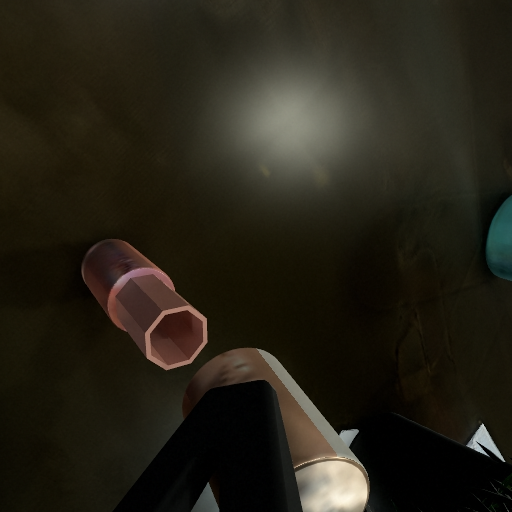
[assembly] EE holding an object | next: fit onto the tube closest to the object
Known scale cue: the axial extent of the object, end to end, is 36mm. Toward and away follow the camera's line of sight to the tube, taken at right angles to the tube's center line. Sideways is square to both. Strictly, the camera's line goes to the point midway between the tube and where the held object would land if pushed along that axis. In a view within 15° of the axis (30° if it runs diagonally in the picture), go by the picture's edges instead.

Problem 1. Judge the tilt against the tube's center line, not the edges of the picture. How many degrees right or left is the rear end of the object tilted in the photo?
9° left.

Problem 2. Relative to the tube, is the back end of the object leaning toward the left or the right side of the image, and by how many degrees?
Toward the left side, 9 degrees

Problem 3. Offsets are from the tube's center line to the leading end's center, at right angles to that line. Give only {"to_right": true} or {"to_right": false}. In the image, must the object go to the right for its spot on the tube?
{"to_right": false}

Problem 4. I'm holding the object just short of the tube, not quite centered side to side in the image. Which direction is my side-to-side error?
Rightward.

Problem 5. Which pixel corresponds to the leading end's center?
[234, 394]

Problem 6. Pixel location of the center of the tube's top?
[177, 337]

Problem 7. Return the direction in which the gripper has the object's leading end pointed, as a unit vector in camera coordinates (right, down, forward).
[-0.39, -0.34, 0.86]

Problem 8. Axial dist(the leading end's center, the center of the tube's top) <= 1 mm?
no

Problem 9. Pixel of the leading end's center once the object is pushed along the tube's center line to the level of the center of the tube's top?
[179, 336]
